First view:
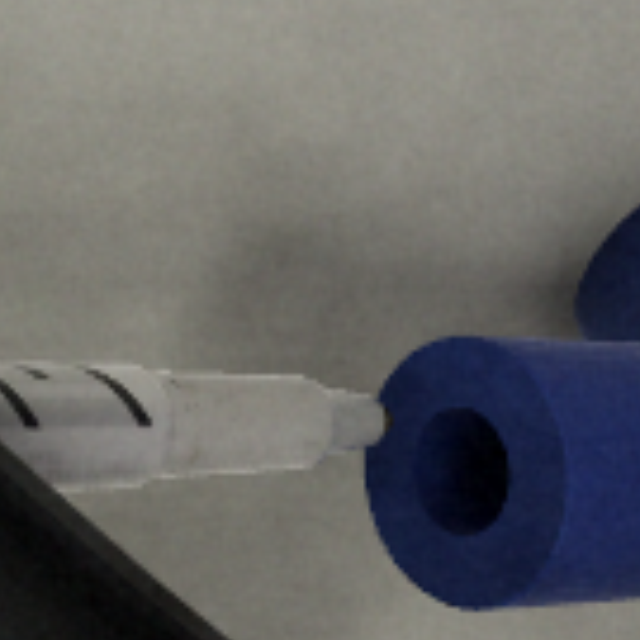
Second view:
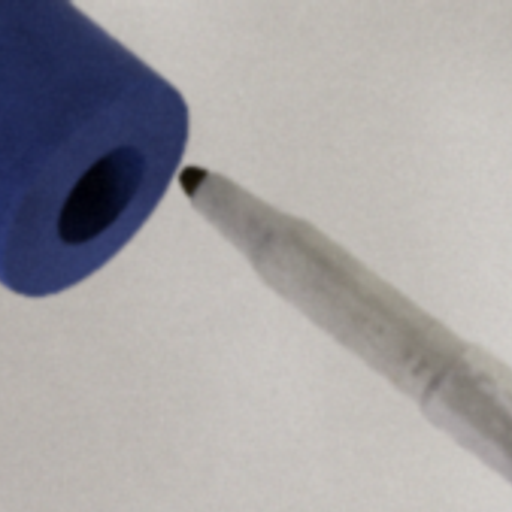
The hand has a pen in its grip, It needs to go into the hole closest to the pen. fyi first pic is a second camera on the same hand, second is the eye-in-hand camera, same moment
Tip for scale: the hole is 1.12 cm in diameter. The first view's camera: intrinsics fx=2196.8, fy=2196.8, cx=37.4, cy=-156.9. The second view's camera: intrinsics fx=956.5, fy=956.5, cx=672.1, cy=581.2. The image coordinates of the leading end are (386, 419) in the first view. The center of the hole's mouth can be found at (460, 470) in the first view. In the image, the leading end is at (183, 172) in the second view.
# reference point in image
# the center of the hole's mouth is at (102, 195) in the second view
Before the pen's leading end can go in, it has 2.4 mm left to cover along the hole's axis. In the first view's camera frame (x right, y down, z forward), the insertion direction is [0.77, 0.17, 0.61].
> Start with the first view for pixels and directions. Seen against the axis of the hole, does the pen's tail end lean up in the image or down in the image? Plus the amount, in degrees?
Down, 1°
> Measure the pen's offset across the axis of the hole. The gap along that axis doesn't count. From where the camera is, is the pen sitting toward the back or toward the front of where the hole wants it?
back
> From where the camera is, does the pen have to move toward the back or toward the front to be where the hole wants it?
front
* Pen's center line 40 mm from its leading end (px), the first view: (54, 427)
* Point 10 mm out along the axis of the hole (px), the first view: (386, 471)
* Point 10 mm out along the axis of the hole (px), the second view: (198, 268)
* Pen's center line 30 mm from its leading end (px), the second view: (436, 368)
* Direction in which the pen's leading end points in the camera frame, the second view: [-0.77, -0.59, -0.23]
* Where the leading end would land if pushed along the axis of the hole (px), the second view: (161, 154)
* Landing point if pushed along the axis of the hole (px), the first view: (404, 420)
